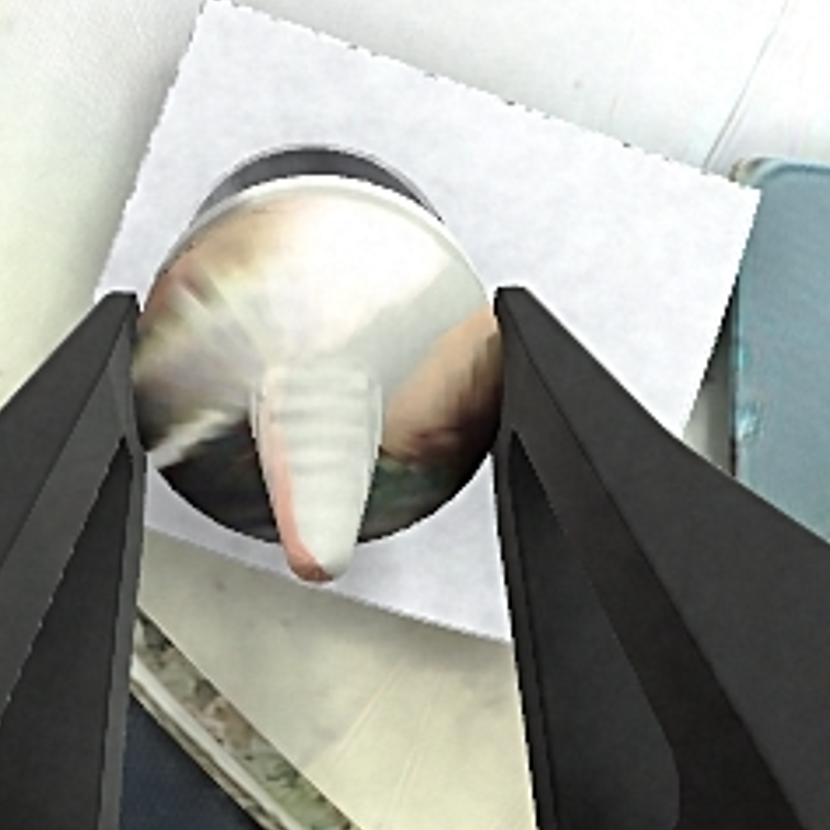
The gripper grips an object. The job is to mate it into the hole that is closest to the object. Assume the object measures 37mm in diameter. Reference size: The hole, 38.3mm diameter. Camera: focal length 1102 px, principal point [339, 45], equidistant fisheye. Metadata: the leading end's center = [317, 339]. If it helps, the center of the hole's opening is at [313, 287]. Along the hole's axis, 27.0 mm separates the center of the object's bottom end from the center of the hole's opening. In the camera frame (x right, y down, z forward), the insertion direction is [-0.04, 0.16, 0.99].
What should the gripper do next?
Tilt the object's rear end 18° up in the image, pivoting on its leading end. Move the object 3.9 mm up in the image. Then push it straight in.
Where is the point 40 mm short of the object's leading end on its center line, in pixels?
[319, 553]
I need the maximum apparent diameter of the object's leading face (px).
344 px
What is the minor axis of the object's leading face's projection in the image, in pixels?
310 px
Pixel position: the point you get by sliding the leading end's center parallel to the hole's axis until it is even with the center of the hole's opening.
[313, 317]
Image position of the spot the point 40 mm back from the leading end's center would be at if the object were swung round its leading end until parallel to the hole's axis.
[326, 398]
